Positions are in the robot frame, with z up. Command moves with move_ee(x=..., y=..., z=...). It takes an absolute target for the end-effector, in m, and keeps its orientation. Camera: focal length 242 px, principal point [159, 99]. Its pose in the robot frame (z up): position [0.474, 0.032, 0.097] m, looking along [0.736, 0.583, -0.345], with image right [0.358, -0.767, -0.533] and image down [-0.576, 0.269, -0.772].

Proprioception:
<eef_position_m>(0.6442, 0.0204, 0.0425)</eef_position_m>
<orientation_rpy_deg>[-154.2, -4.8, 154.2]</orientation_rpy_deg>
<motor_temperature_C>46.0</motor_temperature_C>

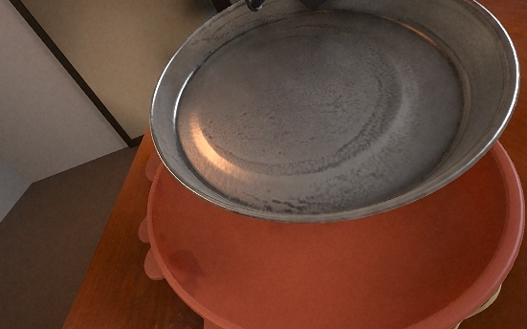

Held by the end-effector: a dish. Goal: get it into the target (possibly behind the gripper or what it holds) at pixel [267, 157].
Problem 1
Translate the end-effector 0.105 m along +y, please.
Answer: move_ee(x=0.6442, y=0.1254, z=0.0425)

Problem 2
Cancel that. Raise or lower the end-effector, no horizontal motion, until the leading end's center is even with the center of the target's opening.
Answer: move_ee(x=0.6442, y=0.0204, z=0.0179)
